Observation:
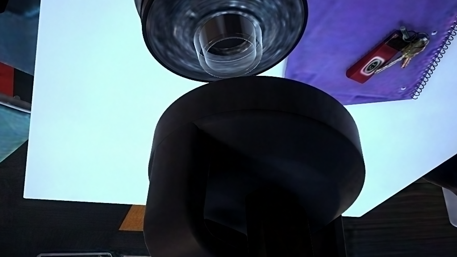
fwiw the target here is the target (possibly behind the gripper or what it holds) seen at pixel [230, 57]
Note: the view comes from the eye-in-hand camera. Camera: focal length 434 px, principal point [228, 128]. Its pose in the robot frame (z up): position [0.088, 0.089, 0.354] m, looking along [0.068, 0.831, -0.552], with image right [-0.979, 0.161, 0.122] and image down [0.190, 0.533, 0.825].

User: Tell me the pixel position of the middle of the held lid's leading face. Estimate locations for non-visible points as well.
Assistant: [255, 150]
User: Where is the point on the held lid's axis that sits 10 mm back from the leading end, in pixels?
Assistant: [255, 172]
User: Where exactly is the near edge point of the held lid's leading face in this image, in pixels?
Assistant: [245, 75]
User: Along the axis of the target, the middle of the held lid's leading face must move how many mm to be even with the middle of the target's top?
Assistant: 49.2 mm
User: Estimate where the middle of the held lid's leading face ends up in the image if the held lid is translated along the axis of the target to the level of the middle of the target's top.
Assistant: [237, 54]
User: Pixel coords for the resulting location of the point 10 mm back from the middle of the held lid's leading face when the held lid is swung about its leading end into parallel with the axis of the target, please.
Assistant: [259, 174]
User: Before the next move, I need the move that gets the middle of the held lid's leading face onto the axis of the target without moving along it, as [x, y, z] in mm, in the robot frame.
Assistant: [3.1, 1.2, 0.0]
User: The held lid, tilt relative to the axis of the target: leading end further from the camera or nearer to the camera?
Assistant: further
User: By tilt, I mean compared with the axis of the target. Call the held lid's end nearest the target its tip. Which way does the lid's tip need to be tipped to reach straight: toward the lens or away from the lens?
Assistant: Toward the lens, by 9°.
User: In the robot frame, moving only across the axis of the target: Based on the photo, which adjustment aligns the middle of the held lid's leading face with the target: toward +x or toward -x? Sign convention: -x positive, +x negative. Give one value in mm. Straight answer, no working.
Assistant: -3.1
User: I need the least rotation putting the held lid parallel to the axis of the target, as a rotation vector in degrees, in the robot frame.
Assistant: [-9, -8, 0]
